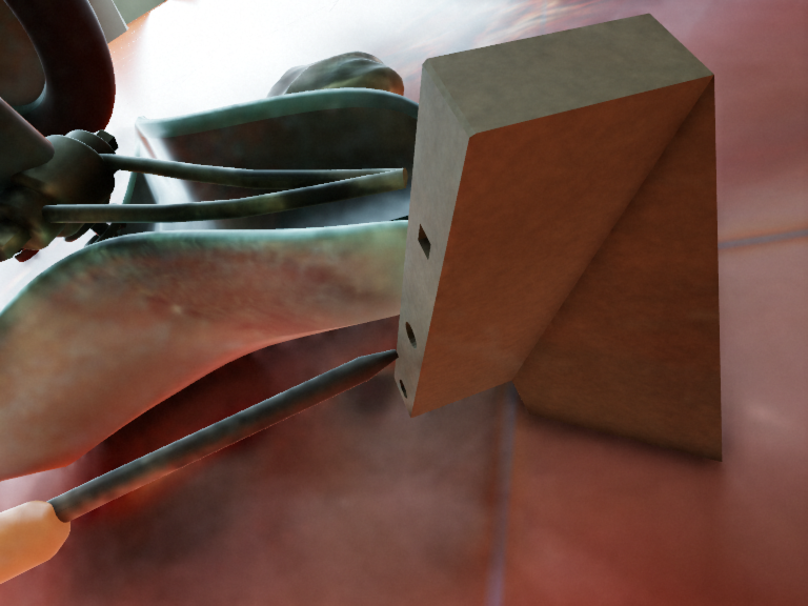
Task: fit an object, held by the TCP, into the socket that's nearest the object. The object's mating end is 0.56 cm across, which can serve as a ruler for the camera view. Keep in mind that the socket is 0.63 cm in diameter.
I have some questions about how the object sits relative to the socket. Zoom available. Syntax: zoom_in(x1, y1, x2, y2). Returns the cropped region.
zoom_in(230, 300, 450, 520)
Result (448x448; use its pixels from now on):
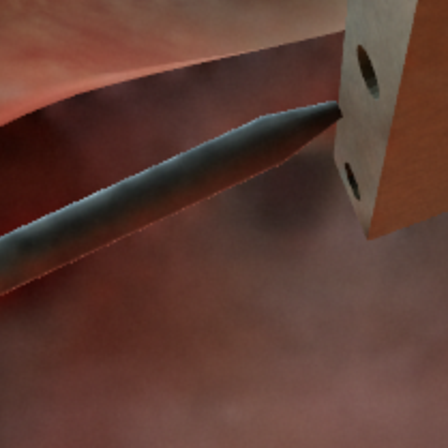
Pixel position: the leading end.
[339, 108]
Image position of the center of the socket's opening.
[367, 72]
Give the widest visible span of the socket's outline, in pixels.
59
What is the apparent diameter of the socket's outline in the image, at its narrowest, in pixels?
13
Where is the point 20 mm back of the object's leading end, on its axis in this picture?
[171, 184]
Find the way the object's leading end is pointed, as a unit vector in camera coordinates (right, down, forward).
[0.91, -0.40, 0.14]
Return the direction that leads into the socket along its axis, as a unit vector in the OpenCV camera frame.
[0.93, -0.30, 0.22]
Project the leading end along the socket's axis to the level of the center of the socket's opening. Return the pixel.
[366, 99]
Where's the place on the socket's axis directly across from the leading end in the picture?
[340, 81]
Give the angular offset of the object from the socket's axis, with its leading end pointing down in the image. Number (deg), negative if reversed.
-5.4
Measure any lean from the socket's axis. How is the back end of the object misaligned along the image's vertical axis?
Tilted down
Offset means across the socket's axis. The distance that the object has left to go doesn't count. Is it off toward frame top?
No
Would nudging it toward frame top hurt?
No
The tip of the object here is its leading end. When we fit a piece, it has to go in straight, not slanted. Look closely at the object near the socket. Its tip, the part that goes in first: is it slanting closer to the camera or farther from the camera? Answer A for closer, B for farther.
A
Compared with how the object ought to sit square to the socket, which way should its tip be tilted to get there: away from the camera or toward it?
Away from the camera
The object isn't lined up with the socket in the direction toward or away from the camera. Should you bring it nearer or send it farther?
Nearer
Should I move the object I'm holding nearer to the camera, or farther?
I should move it nearer.
